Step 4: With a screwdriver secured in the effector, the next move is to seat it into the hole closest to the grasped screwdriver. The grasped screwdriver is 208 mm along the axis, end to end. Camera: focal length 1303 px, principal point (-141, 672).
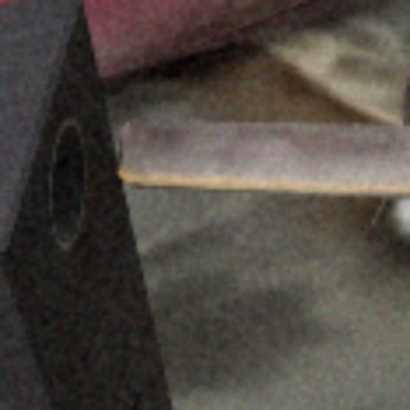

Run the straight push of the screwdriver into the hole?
No. Tilt the screwdriver's rear end 5 deg up in the image and 10 deg towards the camera, pivoting on its leading end. Move the screwdriver 2 mm down in the image. Then guide it straight in.
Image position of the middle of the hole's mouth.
(68, 184)
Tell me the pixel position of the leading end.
(117, 152)
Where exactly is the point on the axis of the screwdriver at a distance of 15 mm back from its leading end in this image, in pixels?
(332, 161)
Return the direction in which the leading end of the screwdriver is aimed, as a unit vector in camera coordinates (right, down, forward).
[-0.96, -0.13, 0.24]
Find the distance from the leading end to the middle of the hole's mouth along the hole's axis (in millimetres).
4 mm
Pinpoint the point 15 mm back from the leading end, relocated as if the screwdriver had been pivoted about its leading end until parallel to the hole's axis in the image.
(333, 139)
